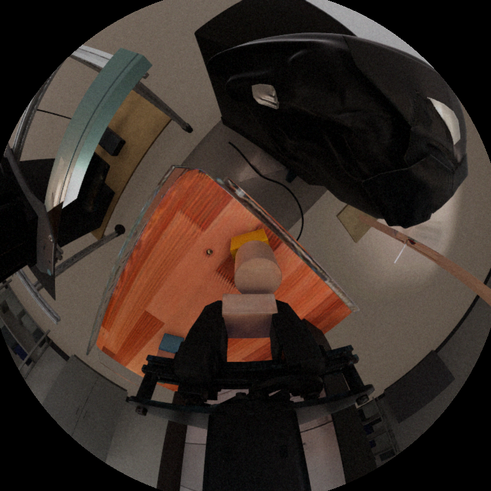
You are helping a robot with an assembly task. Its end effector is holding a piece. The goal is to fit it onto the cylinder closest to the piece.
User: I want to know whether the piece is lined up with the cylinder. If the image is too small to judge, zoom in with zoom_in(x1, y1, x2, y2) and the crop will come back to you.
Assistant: zoom_in(180, 240, 320, 380)
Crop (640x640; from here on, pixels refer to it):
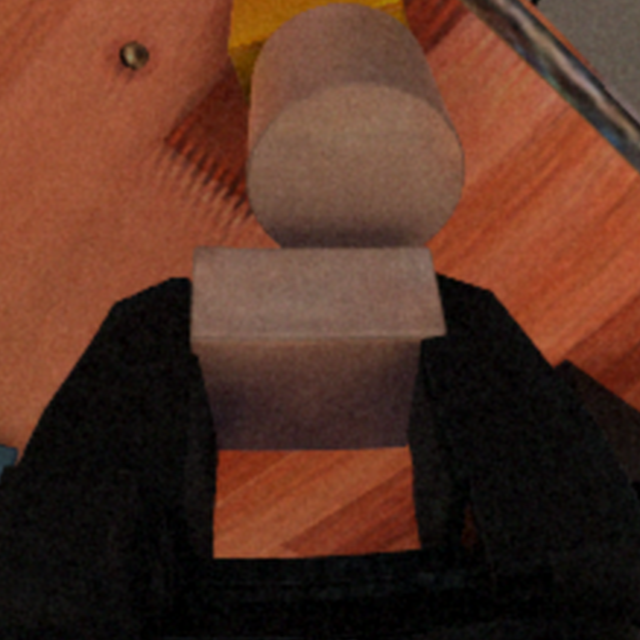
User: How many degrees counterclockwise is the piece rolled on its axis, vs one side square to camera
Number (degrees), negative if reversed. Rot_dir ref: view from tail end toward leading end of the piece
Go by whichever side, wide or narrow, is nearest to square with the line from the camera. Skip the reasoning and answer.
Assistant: -6
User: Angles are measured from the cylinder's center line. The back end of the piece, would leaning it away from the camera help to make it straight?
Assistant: No
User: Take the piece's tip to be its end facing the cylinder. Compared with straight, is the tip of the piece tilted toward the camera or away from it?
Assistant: The tip is tilted 12° toward the camera.
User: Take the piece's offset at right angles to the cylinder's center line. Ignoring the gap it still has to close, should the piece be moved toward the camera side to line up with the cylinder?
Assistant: Yes
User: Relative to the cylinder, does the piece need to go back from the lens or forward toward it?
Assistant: Forward toward the lens, 17.6 mm.
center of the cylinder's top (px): (357,183)
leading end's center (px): (305,312)
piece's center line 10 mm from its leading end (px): (309,373)
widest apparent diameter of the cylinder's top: 221 px
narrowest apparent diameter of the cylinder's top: 185 px
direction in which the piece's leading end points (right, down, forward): [-0.05, -0.55, 0.83]
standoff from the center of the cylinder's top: 4.3 mm
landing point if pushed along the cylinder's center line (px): (304,293)
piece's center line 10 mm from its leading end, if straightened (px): (307,363)
